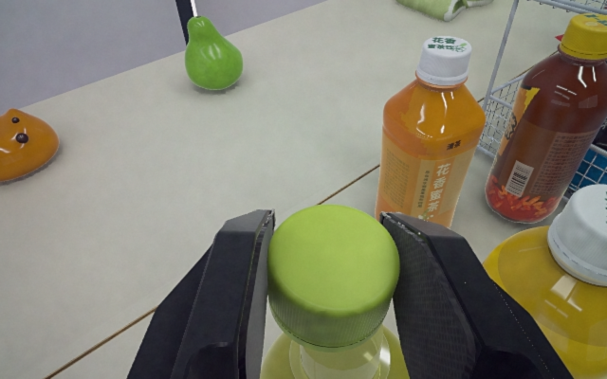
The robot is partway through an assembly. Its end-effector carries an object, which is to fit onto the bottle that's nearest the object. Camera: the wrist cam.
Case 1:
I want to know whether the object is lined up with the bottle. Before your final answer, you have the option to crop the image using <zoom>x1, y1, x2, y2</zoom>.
<zoom>220, 159, 440, 379</zoom>
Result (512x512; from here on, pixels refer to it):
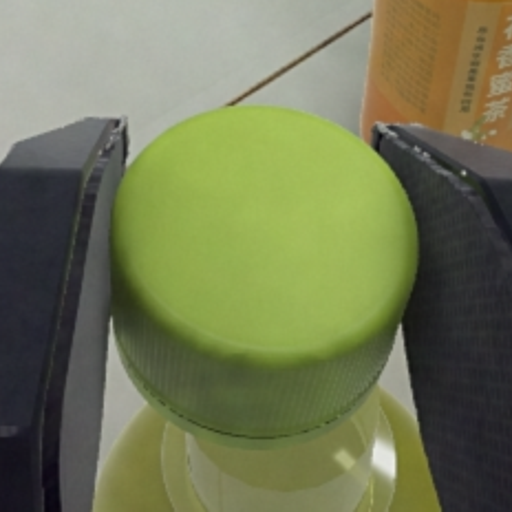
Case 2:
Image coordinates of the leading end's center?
[250, 313]
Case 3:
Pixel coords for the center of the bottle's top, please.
[280, 391]
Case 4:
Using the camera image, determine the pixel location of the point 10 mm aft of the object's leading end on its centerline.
[258, 262]
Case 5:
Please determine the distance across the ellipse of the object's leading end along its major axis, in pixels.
278 px
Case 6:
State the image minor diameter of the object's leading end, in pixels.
248 px
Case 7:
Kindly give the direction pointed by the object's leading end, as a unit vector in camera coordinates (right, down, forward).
[-0.03, 0.69, 0.72]
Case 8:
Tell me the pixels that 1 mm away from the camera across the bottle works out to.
7.7
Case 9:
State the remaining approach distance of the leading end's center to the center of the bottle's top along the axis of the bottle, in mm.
20.2 mm
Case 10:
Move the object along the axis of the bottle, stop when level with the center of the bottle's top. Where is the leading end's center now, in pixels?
[252, 403]
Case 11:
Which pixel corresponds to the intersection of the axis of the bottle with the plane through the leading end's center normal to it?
[282, 300]
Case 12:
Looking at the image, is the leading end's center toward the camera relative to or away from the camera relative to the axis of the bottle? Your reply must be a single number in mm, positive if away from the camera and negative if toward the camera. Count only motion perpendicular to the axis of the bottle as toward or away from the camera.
-1.7
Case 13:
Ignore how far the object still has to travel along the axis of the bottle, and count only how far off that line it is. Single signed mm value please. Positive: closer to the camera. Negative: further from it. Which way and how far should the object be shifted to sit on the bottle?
-1.7
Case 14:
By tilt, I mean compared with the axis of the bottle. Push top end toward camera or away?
away
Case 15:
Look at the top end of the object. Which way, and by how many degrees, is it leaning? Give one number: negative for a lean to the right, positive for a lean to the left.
-5°
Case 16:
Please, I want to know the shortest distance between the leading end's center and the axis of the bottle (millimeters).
3.8 mm
